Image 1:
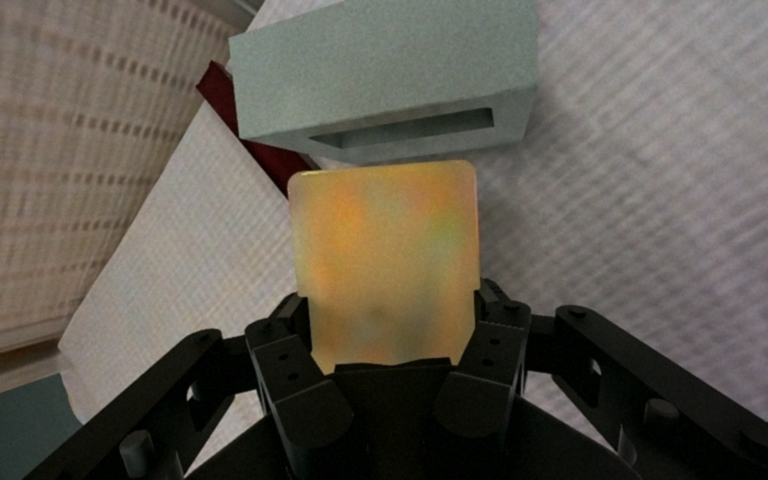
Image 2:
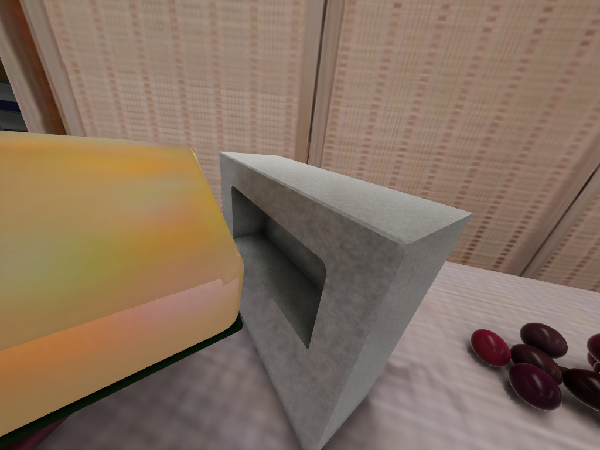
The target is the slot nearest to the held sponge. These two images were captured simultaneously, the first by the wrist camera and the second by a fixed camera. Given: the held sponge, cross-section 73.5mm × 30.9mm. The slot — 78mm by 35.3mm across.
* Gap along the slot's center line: 16.7 mm
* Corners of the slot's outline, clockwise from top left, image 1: (304, 137), (491, 106), (494, 126), (342, 149)
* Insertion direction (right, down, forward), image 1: [-0.07, -0.99, -0.10]
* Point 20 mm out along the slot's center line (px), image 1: (404, 177)
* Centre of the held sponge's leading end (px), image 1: (381, 169)
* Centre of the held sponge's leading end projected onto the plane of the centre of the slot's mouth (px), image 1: (378, 128)
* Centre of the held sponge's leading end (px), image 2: (213, 221)
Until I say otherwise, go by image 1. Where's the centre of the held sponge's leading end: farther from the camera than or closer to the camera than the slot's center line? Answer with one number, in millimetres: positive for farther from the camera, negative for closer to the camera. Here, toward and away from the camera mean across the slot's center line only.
-9.9
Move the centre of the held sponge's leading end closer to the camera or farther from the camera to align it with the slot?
Farther
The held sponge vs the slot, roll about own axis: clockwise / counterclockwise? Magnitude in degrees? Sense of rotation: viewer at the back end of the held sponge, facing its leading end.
Clockwise, 16°
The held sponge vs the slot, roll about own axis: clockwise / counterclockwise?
Clockwise
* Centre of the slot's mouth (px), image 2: (260, 246)
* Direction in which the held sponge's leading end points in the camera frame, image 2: [0.81, -0.16, 0.56]
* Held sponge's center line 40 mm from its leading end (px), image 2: (46, 244)
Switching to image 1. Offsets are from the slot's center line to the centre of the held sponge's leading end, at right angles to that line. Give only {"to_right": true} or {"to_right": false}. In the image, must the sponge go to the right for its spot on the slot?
{"to_right": true}
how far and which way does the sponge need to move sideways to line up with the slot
9.8 mm right
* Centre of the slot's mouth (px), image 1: (401, 132)
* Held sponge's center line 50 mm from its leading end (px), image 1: (389, 284)
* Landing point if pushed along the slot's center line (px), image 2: (254, 215)
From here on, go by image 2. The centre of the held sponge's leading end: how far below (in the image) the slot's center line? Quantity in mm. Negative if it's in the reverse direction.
-13.9
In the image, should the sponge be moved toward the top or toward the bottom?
Bottom
